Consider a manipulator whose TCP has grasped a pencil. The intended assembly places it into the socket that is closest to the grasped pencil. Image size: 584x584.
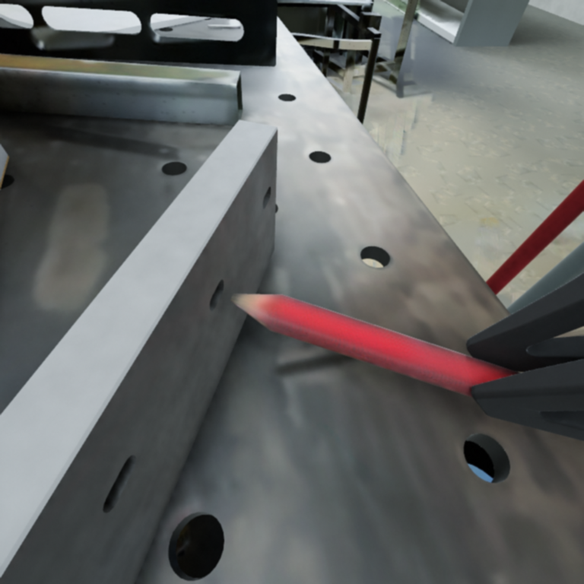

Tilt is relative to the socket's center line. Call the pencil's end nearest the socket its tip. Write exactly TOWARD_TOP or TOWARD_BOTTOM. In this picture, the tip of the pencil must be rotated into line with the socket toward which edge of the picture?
TOWARD_BOTTOM

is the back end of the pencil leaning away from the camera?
yes

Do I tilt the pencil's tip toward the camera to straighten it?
No.

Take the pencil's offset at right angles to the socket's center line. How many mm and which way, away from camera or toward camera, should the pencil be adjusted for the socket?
5.9 mm toward the camera.
